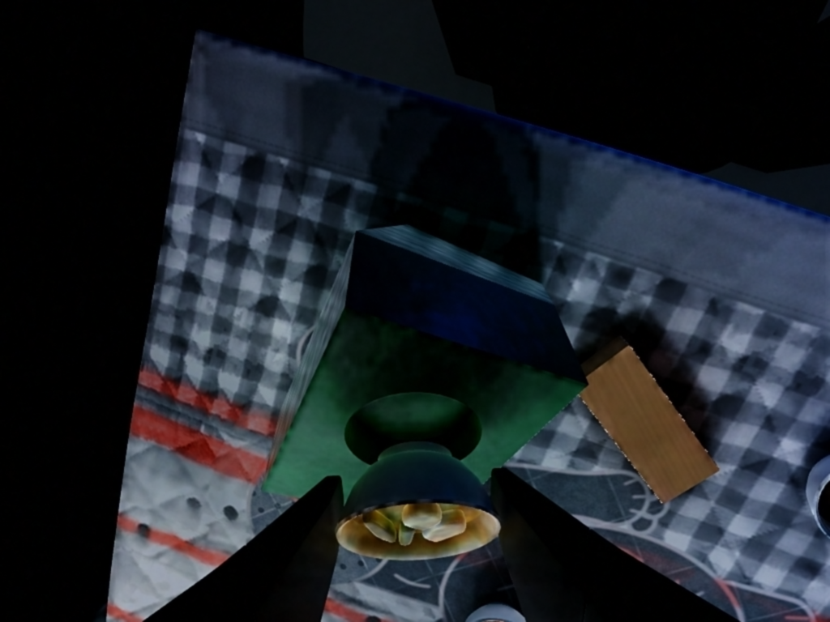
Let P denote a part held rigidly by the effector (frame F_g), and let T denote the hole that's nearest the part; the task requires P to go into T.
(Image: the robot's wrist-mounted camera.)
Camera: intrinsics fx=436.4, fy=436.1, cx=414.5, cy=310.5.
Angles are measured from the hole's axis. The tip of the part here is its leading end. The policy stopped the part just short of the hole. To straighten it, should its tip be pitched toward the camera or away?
Its tip should be pitched away from the camera.
